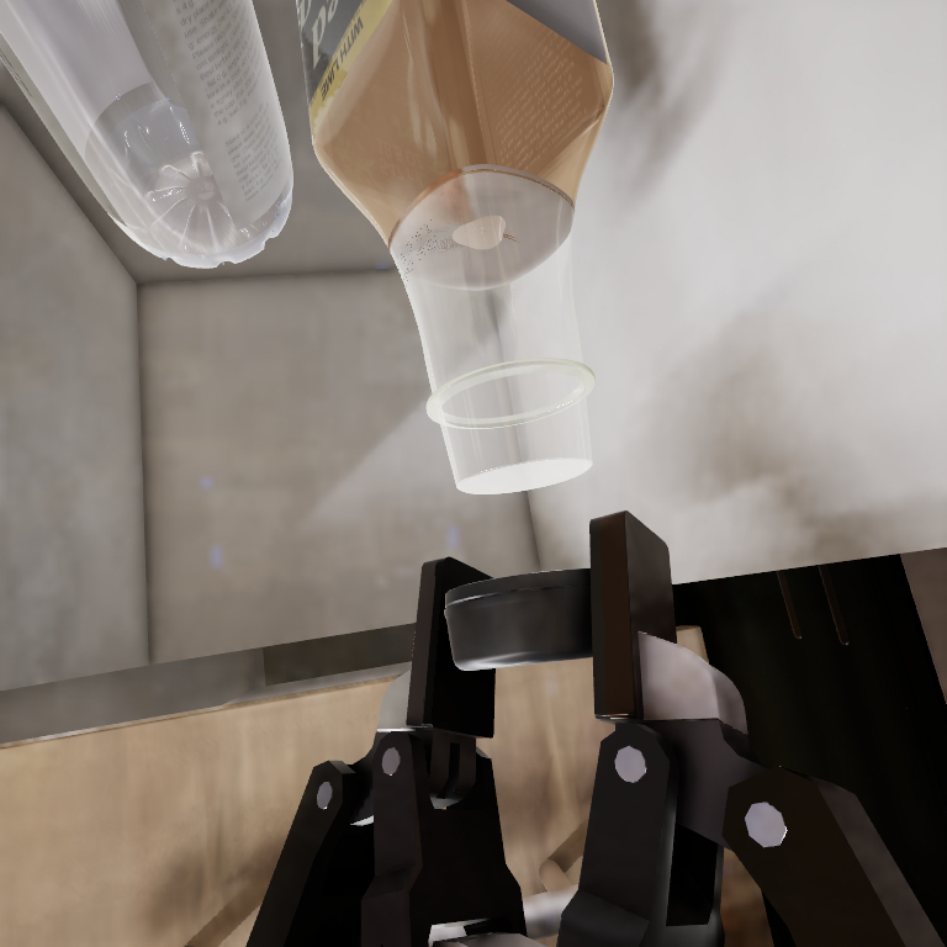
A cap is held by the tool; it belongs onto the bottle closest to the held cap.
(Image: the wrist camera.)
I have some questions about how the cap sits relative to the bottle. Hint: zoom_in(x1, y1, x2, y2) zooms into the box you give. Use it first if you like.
zoom_in(370, 420, 690, 740)
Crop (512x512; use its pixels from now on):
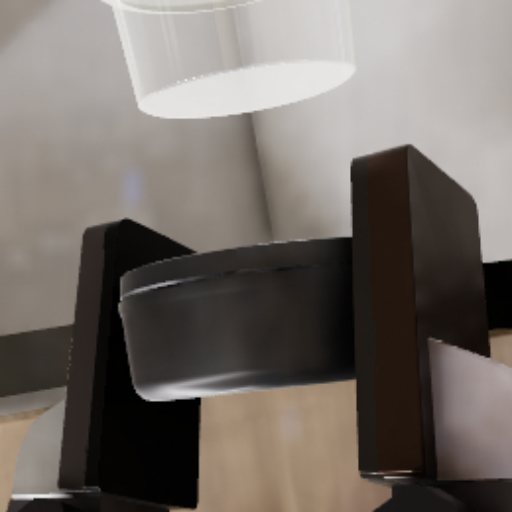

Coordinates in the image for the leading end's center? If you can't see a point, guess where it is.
(263, 262)

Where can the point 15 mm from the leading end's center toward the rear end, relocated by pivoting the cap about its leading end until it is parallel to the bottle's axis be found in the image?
(283, 376)

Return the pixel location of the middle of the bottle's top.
(247, 94)

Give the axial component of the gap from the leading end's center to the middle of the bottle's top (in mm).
23 mm

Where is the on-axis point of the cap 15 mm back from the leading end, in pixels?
(279, 377)

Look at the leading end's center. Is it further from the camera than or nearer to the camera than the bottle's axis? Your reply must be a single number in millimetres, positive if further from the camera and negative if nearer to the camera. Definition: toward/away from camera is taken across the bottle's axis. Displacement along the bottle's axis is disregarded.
2

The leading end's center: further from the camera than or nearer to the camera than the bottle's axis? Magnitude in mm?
further, 2 mm

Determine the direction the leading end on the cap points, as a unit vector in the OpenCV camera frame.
[-0.10, -0.95, 0.30]

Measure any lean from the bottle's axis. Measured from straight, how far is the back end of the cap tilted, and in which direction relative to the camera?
5°, toward the camera

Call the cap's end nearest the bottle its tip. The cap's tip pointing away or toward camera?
away

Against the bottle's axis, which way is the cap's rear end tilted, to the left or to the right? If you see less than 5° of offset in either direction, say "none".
none

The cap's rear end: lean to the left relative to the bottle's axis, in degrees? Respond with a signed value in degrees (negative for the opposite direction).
2

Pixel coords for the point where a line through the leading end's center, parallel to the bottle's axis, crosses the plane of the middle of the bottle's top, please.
(235, 98)

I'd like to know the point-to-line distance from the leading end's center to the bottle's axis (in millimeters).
2 mm
